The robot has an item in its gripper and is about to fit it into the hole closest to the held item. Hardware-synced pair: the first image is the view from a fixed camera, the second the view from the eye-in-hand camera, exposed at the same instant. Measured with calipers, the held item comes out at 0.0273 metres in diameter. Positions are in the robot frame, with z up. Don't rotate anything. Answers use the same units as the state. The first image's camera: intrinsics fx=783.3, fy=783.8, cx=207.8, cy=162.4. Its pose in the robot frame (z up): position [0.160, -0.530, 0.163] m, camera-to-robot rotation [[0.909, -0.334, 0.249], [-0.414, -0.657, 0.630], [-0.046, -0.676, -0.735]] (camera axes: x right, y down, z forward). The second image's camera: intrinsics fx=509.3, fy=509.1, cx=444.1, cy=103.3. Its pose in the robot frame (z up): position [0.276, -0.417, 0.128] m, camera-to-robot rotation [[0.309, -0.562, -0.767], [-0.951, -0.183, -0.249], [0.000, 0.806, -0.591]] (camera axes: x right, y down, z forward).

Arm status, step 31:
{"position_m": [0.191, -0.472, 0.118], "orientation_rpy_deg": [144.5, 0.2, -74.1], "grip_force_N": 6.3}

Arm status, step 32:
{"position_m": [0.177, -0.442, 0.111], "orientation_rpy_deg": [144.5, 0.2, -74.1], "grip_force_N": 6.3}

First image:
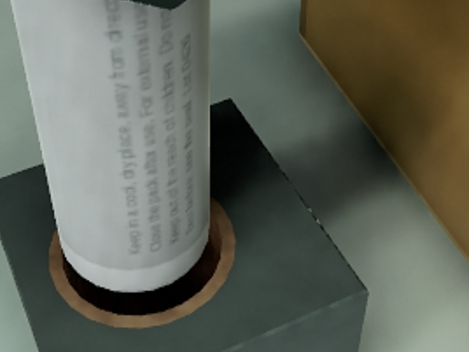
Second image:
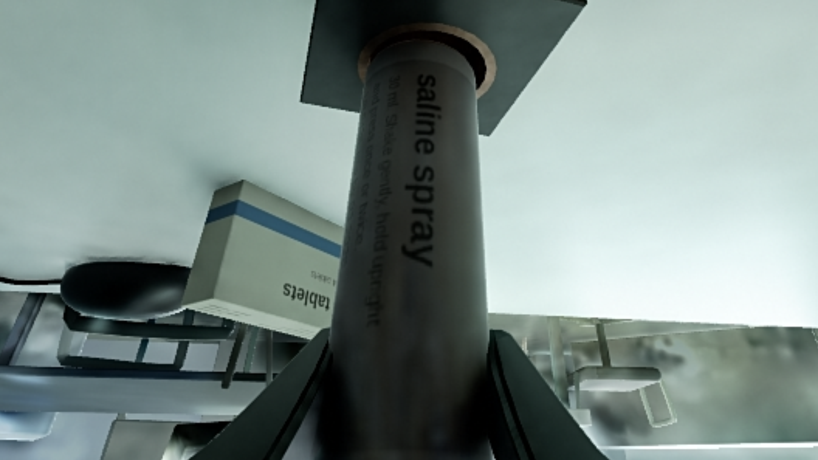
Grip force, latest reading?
6.3 N
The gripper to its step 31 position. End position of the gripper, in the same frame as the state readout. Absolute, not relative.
[0.191, -0.472, 0.118]
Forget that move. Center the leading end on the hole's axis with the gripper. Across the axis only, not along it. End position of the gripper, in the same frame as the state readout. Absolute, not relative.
[0.178, -0.444, 0.111]
